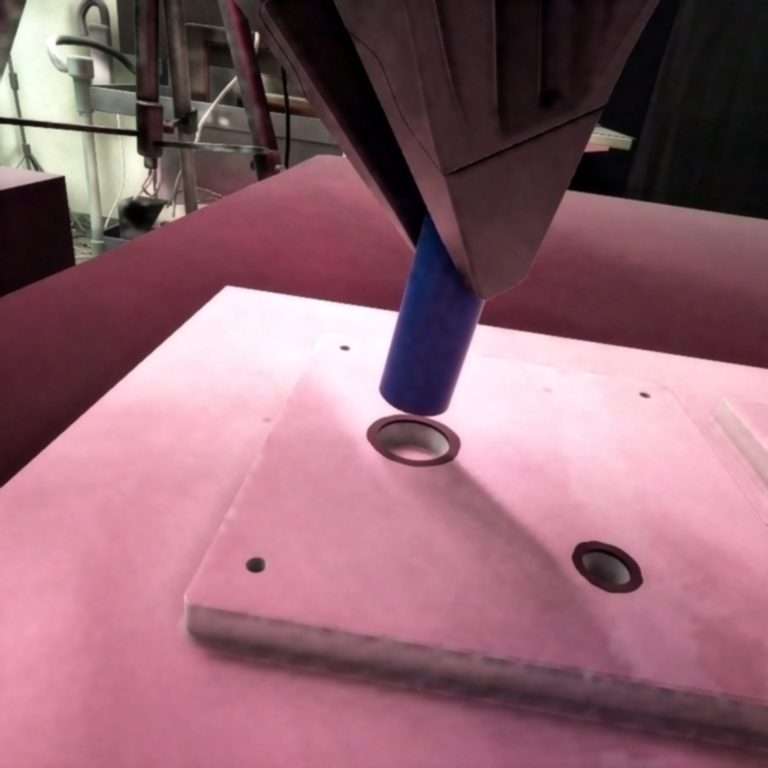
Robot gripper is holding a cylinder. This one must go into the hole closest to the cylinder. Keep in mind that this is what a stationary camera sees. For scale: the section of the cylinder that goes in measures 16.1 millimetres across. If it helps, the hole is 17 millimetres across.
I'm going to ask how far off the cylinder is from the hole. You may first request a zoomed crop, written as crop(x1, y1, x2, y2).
crop(250, 210, 540, 500)
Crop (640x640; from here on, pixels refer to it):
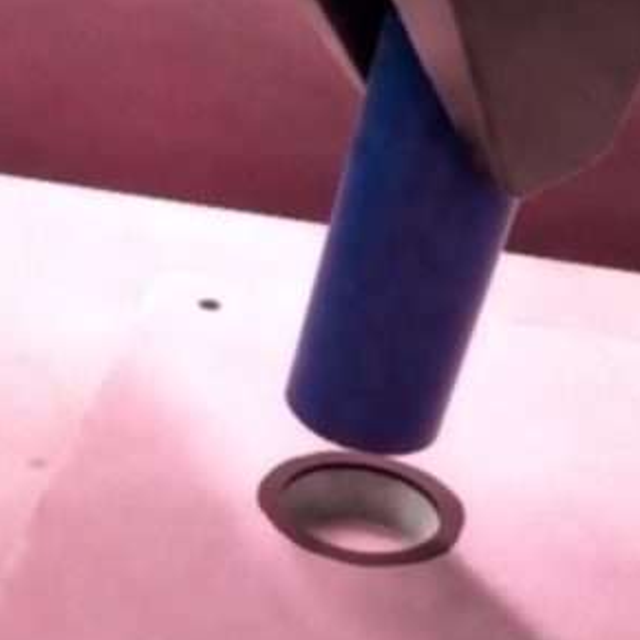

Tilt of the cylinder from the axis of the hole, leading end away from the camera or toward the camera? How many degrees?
Away, 1.3°

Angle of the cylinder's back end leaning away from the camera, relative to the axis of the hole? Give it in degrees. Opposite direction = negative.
-1.3

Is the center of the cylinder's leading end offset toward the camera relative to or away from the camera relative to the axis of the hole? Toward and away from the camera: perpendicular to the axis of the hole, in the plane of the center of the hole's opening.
Toward

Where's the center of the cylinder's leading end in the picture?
(361, 413)

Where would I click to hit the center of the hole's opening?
(361, 505)

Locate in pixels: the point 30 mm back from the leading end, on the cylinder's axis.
(447, 133)

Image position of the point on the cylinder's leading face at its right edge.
(438, 434)

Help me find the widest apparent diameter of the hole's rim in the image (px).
162 px

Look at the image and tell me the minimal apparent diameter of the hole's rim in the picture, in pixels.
85 px

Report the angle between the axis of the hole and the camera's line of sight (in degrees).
57.6°

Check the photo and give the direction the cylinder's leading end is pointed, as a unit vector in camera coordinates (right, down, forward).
[-0.23, 0.84, 0.49]
